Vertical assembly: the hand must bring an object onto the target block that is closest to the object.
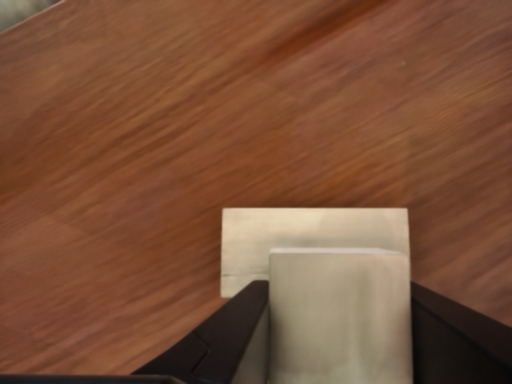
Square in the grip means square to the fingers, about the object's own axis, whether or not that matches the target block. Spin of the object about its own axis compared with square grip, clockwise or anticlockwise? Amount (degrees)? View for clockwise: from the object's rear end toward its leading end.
0°

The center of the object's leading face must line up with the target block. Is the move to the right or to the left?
Left

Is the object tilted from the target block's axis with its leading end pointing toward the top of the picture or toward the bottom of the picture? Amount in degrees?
Up, 5°

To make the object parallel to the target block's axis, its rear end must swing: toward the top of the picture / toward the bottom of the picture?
Up

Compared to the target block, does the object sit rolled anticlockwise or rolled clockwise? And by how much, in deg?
0°

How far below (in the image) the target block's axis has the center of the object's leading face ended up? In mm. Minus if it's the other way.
14.1

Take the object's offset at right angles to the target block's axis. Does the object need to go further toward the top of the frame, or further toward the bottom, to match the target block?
Further toward the top

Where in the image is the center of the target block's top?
[313, 252]

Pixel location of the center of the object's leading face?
[324, 302]

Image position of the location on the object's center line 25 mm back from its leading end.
[337, 320]

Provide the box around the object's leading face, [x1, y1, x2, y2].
[269, 247, 381, 358]

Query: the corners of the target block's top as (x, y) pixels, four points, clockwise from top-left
[221, 207], [408, 207], [413, 301], [219, 298]

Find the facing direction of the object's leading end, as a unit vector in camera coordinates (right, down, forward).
[0.05, 0.09, 0.99]

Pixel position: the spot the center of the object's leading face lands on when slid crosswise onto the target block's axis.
[316, 249]

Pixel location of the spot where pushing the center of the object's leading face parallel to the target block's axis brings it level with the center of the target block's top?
[320, 297]

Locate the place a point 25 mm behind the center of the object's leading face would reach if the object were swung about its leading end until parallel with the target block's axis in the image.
[332, 310]
